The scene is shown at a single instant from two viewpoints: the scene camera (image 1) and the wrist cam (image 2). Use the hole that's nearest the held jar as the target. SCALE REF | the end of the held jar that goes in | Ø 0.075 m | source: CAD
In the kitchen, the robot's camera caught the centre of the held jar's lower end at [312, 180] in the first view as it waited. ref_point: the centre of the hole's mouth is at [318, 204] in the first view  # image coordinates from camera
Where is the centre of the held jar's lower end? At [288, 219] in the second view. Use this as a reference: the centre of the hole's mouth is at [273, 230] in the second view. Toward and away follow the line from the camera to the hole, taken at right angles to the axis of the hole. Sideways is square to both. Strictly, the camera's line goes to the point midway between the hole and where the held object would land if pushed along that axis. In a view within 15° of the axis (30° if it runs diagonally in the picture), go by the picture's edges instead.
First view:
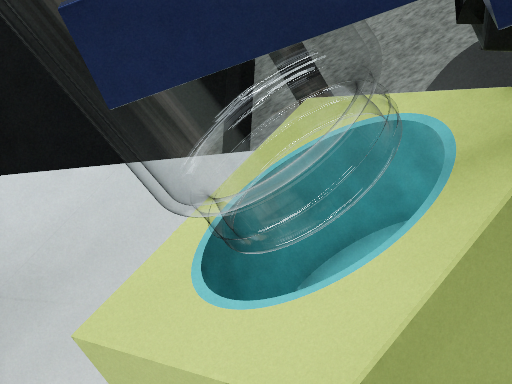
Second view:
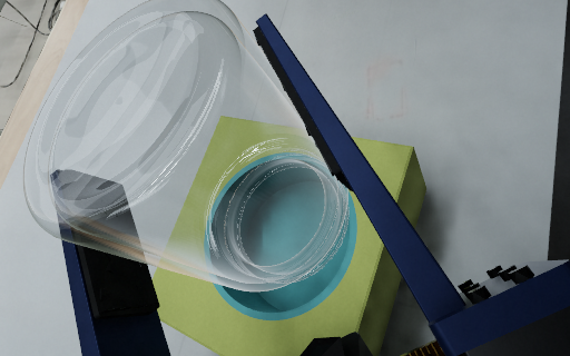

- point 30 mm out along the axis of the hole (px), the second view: [242, 215]
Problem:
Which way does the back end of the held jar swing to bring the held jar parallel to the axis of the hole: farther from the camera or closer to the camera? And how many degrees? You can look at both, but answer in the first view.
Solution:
1 degree closer
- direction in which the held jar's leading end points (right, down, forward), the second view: [0.45, 0.40, 0.80]
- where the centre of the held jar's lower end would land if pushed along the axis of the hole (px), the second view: [291, 220]
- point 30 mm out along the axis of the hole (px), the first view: [264, 119]
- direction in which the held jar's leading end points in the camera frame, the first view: [0.58, 0.72, 0.38]
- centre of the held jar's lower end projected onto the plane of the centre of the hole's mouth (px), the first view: [317, 187]
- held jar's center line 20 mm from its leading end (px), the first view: [272, 127]
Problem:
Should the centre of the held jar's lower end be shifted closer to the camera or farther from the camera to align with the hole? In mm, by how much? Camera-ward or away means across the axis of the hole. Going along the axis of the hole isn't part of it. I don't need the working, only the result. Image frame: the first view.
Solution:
9.8 mm closer
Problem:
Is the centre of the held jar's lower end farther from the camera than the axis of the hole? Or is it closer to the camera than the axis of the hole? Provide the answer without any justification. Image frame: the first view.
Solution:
farther
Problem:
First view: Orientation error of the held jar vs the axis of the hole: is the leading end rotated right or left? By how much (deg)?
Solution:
5 degrees right
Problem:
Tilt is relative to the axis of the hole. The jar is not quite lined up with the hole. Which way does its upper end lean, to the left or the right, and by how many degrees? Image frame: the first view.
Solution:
To the left, 5°
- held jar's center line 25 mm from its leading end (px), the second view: [262, 200]
